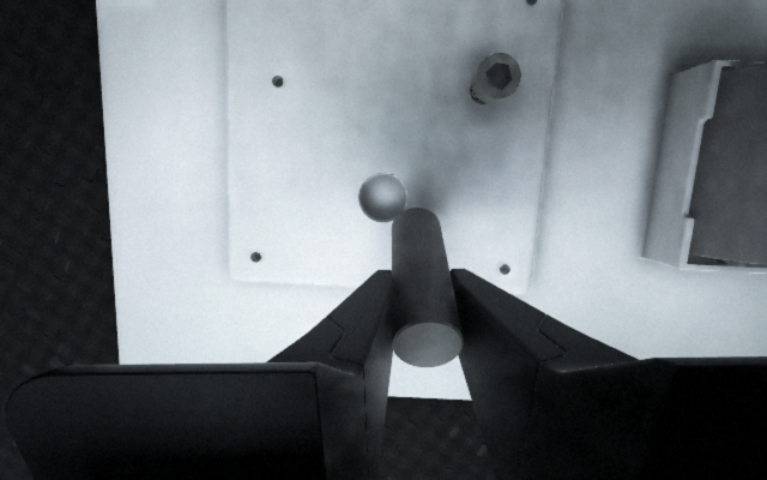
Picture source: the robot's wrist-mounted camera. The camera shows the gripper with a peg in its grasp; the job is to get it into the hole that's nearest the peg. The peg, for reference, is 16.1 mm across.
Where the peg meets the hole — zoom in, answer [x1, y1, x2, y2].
[280, 110, 540, 370]
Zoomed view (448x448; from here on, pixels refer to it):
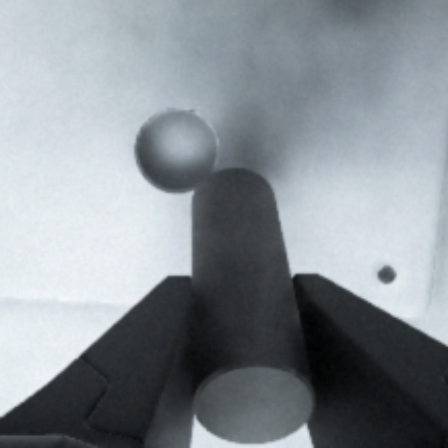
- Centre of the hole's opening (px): (177, 150)
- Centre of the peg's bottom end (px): (233, 203)
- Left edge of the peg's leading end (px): (191, 203)
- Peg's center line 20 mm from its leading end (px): (239, 268)
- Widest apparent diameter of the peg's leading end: 84 px
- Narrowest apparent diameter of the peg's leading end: 71 px
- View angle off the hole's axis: 3 degrees
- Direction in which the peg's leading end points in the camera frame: [0.01, -0.56, 0.83]
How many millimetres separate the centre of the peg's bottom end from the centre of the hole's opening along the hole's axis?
Can't tell exactly when looking along the axis: about 5 to 20 mm. A look from the side would settle it.
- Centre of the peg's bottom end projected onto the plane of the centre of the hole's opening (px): (229, 196)
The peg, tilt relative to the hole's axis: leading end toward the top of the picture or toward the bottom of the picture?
Up
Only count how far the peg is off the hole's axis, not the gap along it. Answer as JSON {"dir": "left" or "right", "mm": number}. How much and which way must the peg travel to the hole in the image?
{"dir": "left", "mm": 11}
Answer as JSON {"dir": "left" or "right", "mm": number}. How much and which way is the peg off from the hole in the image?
{"dir": "right", "mm": 11}
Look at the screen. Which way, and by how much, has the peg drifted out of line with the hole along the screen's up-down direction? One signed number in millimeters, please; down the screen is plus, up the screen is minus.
+9 mm
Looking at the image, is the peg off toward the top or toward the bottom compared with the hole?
It's off toward the bottom of the image.
